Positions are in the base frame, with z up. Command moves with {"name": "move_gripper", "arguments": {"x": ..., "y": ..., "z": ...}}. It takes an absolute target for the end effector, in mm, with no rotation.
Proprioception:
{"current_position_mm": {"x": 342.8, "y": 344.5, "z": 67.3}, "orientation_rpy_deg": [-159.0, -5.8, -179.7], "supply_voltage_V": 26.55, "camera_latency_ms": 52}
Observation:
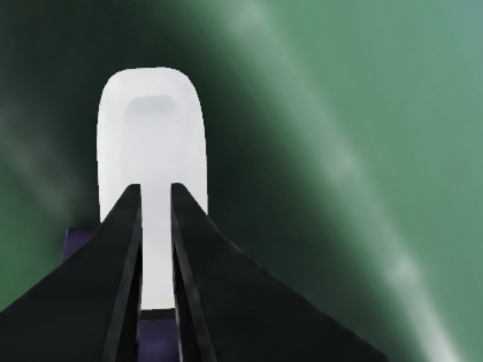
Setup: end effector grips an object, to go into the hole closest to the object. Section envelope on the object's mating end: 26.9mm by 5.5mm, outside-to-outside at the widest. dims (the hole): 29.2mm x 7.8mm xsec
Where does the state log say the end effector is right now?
{"x": 342.8, "y": 344.5, "z": 67.3}
